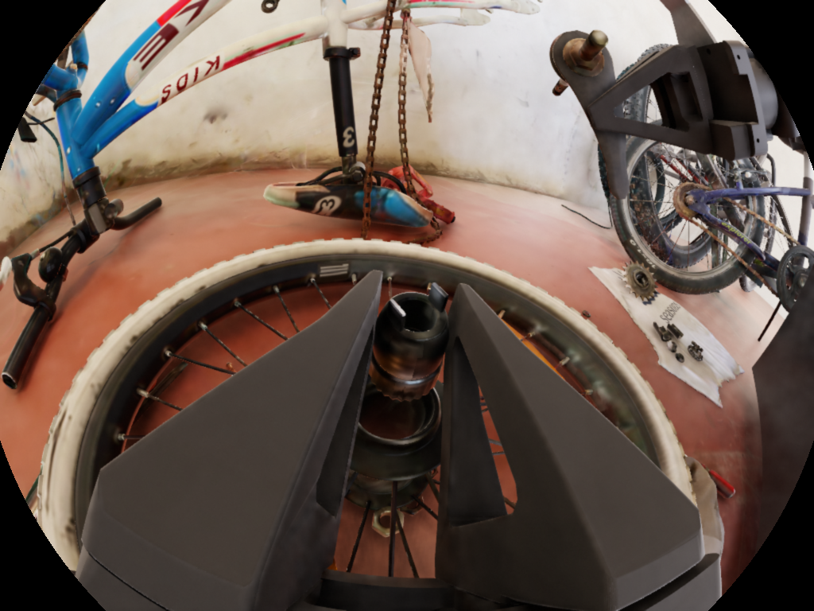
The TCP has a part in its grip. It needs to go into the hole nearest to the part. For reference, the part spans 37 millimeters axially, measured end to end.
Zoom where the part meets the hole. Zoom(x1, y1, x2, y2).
zoom(310, 250, 590, 530)
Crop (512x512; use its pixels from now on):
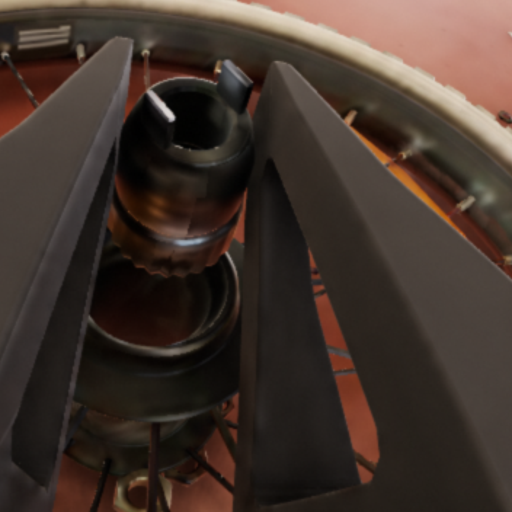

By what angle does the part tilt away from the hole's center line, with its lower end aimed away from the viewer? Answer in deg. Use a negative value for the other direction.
10

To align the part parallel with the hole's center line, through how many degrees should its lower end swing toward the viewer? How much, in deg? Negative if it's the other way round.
10
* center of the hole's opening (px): x=150, y=274
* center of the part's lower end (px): x=169, y=226
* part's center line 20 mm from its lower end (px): x=183, y=162
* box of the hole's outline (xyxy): [68, 214, 230, 345]
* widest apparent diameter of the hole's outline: 162 px
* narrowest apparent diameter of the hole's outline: 129 px
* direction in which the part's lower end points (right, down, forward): [-0.13, 0.69, 0.72]
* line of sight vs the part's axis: 31°
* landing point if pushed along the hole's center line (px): x=158, y=276
